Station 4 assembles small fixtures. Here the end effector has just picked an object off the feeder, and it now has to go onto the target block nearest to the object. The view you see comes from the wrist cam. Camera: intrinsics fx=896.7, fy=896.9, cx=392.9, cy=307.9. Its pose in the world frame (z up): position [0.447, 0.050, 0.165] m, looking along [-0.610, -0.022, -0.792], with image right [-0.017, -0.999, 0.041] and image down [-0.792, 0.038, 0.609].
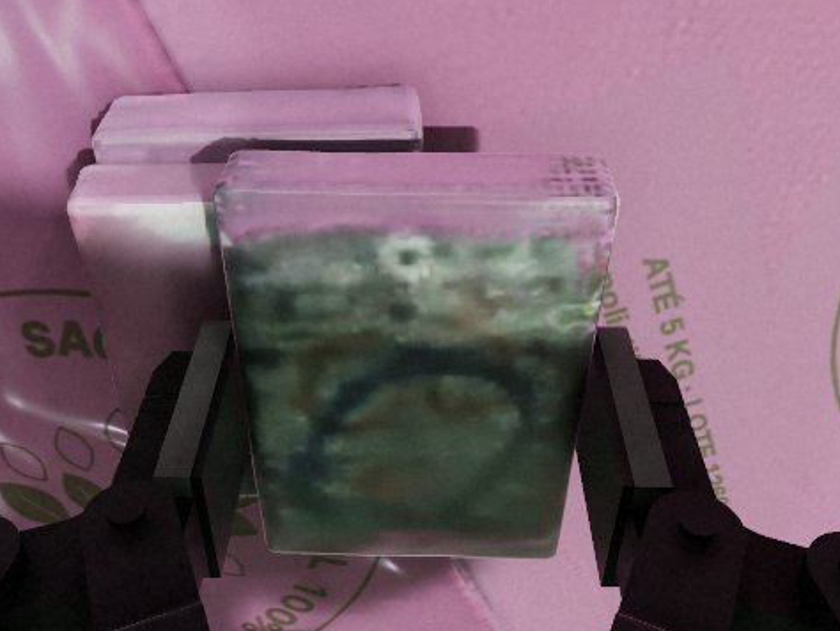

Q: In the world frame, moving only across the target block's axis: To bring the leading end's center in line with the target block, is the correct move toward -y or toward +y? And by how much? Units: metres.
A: +y, 0.0253 m
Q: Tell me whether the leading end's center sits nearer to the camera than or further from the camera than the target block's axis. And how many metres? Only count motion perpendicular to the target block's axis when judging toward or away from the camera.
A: Nearer, 0.0071 m
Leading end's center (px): [413, 353]
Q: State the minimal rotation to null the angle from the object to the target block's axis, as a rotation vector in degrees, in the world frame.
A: [4, 0, 0]
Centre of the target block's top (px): [273, 369]
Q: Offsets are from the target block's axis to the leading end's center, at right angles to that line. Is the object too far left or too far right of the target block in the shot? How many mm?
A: Right, 24.9 mm
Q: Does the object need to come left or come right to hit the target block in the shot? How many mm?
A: Left, 24.9 mm
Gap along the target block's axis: 0.0038 m
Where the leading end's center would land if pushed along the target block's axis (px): [412, 339]
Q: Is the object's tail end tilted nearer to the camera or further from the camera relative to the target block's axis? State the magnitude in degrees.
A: Further, 1°
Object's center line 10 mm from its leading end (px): [413, 392]
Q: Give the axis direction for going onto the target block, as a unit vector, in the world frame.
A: [0.00, 0.00, -1.00]
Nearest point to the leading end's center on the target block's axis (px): [272, 383]
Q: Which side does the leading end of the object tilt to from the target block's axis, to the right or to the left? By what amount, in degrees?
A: Right, 4°
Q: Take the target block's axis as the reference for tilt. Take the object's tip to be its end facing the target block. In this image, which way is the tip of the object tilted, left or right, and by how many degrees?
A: Right, 4 degrees
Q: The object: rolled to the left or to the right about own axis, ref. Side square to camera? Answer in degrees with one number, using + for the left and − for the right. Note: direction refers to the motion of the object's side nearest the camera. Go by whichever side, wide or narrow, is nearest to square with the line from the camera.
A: 0
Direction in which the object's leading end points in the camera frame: [0.03, -0.62, 0.79]
